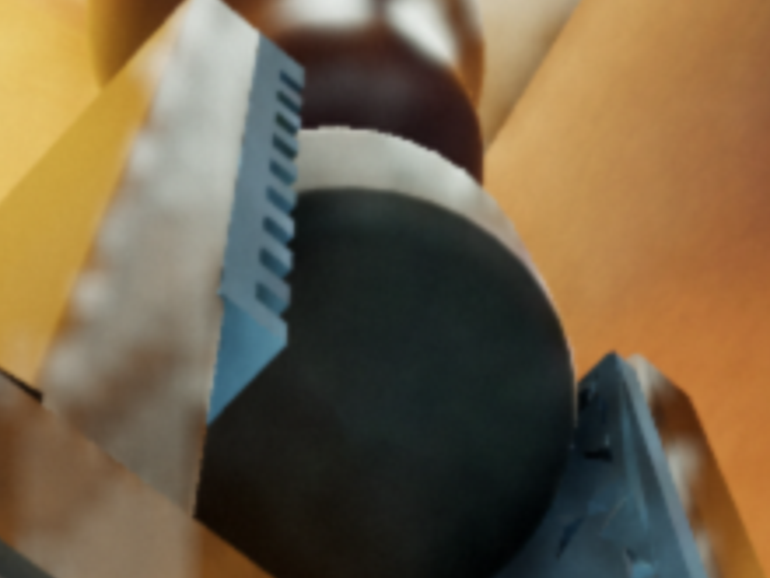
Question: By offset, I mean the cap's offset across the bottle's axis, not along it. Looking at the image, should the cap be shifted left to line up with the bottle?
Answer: No

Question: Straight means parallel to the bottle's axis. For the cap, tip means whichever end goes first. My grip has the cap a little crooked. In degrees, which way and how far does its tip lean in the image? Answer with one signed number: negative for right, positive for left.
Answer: -3°

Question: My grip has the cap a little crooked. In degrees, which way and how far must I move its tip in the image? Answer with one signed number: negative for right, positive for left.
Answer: 3°

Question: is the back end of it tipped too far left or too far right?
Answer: left

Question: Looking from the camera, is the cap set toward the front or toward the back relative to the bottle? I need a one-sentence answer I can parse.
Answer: It is set toward the back.
